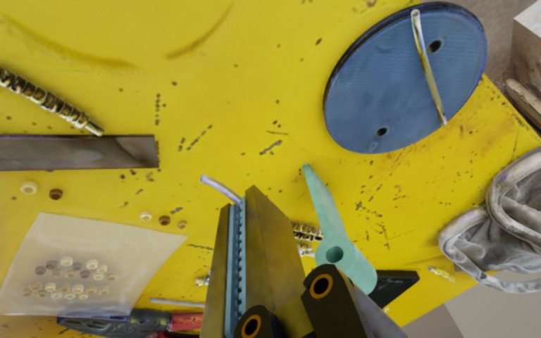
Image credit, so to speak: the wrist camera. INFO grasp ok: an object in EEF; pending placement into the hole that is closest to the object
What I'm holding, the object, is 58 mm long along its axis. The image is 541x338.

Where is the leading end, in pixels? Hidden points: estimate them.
[301, 253]

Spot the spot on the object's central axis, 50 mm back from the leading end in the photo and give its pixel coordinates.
[219, 186]

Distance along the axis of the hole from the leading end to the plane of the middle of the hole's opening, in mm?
25.0 mm

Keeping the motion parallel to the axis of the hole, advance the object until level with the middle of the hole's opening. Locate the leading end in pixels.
[321, 270]

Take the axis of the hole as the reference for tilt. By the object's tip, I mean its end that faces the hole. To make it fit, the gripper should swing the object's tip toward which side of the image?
Left

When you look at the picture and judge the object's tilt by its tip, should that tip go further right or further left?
The tip should go further left.

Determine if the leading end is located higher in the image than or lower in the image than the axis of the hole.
Lower

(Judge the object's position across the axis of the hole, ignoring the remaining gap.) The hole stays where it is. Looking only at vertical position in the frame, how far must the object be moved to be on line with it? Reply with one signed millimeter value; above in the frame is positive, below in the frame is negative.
+6.9 mm

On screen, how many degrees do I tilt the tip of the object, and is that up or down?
15°, up

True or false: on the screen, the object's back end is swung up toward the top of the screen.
True
